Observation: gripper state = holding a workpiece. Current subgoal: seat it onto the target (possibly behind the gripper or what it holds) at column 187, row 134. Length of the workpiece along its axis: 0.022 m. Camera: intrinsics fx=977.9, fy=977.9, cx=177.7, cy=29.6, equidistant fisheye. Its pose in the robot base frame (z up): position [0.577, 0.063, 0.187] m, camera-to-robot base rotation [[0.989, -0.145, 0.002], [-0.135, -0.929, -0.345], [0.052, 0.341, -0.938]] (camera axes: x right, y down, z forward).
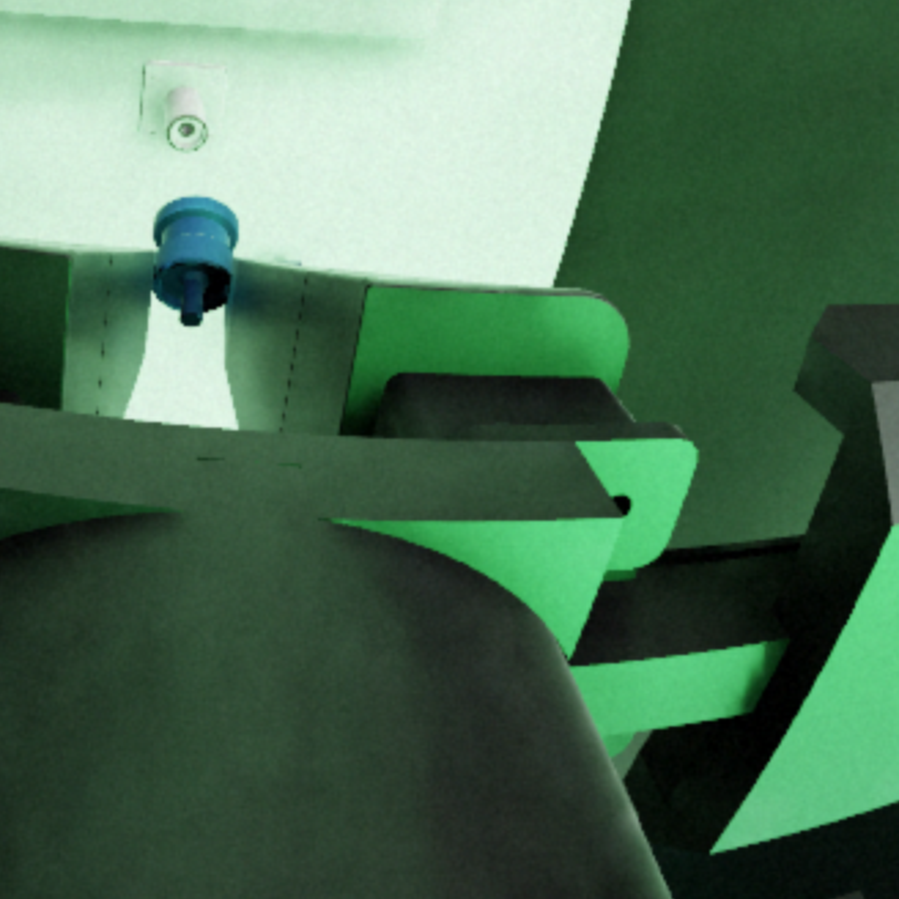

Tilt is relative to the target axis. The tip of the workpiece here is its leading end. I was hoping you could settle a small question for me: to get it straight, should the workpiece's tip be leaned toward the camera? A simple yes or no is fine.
No
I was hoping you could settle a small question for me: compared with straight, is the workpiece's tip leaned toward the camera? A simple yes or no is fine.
Yes
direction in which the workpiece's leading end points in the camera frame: [0.05, -0.54, 0.84]
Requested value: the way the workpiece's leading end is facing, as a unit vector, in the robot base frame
[0.13, 0.21, -0.97]
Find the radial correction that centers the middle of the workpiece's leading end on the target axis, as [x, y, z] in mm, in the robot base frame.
[0.6, 1.8, 0.0]
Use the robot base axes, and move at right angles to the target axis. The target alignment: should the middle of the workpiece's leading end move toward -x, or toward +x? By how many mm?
+x, 0.6 mm
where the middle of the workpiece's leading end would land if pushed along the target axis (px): x=185, y=143
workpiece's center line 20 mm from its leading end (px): x=191, y=311
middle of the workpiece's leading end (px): x=196, y=224
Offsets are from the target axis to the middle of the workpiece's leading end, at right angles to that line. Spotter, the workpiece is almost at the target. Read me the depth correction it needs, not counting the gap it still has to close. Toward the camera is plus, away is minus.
+1.8 mm
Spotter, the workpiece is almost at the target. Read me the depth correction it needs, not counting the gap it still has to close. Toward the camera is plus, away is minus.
+1.8 mm
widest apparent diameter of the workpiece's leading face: 85 px
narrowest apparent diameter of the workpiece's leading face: 59 px
